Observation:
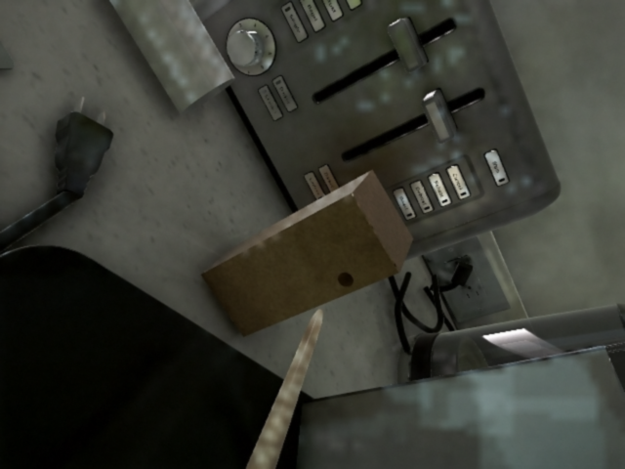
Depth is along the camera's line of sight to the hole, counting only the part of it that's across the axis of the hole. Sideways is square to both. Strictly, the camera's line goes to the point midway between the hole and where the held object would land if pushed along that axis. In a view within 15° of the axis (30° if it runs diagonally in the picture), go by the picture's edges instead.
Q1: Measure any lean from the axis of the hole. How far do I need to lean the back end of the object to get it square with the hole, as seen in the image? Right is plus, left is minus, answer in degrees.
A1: -4°
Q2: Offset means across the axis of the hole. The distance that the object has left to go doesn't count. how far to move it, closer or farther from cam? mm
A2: closer, 3.5 mm
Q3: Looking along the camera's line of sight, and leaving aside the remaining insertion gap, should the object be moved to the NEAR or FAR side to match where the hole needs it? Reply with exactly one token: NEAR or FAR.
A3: NEAR
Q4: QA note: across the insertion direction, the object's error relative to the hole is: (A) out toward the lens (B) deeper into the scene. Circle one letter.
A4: B
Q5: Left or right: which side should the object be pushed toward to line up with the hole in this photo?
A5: right
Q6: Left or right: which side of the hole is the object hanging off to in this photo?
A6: left
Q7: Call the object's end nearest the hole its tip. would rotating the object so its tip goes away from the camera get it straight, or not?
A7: no
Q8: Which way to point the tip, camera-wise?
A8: Toward the camera.
